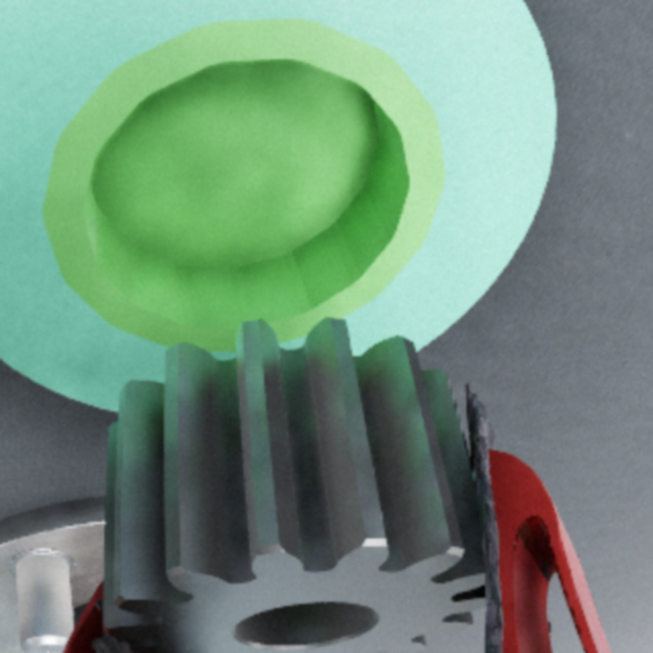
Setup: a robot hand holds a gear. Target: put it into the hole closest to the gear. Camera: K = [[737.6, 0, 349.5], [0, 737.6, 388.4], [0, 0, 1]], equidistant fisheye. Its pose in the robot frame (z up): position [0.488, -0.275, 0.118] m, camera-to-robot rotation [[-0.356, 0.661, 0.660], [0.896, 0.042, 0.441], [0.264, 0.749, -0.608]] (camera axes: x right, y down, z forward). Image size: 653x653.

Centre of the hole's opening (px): (251,209)
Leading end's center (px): (283,431)
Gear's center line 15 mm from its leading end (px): (295,541)
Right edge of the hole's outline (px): (409,170)
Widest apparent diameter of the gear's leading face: 342 px
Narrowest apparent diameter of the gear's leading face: 194 px
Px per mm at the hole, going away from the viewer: 5.7
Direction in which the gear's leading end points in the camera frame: [-0.14, -0.80, 0.59]
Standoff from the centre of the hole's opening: 29.7 mm
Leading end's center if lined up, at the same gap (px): (296,365)
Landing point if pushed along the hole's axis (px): (242,274)
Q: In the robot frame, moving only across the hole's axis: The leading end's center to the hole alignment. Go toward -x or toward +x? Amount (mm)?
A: 11.6 mm -x
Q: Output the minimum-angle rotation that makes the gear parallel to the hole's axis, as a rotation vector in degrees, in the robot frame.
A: [-6, -5, 0]
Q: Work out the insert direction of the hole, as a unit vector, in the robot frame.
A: [0.00, 0.00, -1.00]
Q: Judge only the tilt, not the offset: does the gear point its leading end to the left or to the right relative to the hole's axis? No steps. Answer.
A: Right
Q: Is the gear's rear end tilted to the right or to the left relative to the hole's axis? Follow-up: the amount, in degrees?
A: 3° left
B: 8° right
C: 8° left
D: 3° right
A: C
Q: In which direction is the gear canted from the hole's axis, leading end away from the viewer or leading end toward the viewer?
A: Toward
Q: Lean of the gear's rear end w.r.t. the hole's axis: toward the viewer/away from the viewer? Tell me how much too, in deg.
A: 2° away
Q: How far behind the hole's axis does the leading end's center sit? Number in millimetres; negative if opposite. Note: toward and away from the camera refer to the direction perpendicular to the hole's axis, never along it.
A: 11.2
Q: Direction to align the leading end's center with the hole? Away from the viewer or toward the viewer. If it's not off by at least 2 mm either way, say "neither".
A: Toward
